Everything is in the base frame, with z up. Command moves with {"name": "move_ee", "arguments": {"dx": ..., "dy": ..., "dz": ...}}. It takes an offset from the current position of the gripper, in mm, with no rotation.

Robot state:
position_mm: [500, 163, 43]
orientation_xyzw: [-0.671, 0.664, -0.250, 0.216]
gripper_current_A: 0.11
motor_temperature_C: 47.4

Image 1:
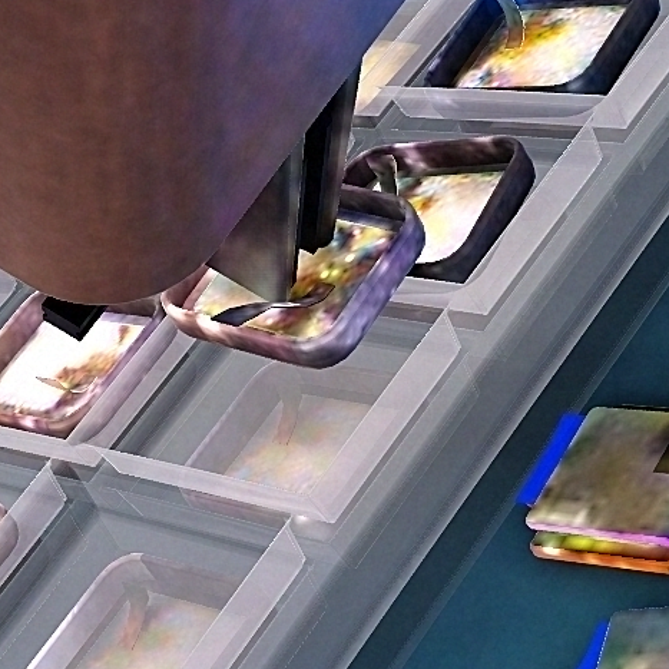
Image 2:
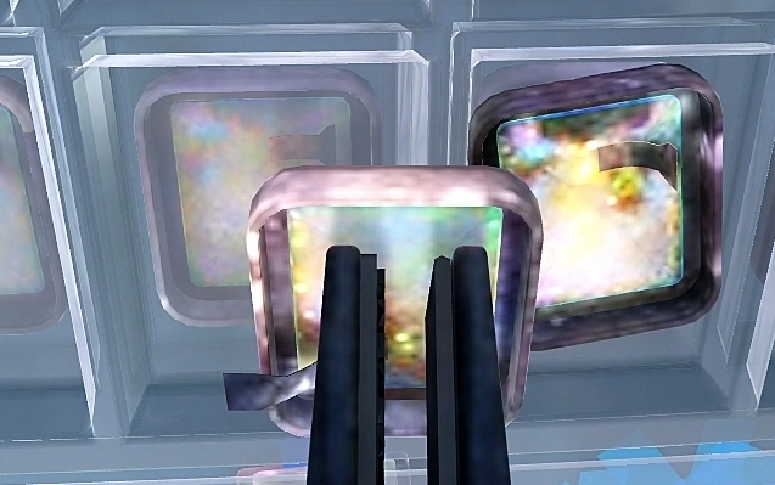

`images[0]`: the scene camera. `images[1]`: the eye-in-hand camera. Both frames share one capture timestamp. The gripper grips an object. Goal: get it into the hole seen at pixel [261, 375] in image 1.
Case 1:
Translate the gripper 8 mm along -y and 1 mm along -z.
{"name": "move_ee", "arguments": {"dx": 0, "dy": -8, "dz": -1}}
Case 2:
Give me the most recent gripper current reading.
0.11 A
